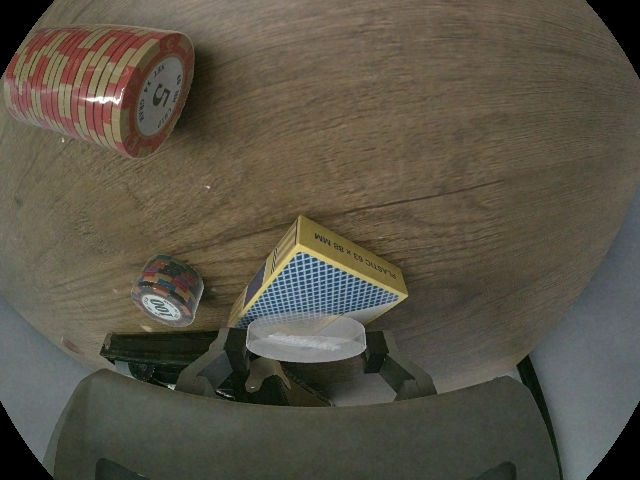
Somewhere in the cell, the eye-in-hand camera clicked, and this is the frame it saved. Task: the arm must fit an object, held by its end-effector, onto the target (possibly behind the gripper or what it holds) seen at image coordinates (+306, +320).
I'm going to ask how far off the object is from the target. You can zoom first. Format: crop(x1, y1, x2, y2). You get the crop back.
crop(150, 130, 490, 470)
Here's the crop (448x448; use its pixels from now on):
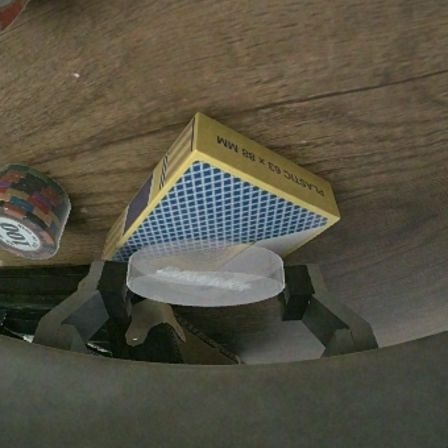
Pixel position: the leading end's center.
x=205, y=267
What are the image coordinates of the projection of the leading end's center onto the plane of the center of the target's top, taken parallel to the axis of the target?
x=206, y=249
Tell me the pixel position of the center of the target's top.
x=206, y=250
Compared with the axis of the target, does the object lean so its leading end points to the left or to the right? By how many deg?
0°
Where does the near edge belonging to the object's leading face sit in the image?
x=206, y=239
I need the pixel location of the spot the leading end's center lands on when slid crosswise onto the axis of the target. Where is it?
x=206, y=268
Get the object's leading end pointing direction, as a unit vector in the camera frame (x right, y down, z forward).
[-0.01, -0.78, 0.63]
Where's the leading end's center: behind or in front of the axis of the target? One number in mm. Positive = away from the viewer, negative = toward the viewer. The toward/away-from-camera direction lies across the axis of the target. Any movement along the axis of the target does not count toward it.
-1
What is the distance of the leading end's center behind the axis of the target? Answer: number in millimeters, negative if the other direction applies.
-1
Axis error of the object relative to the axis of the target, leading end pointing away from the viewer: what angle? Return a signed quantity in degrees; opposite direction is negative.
-10
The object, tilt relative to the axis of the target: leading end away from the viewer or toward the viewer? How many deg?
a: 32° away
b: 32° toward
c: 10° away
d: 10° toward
d
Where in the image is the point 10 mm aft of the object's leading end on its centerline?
x=205, y=291
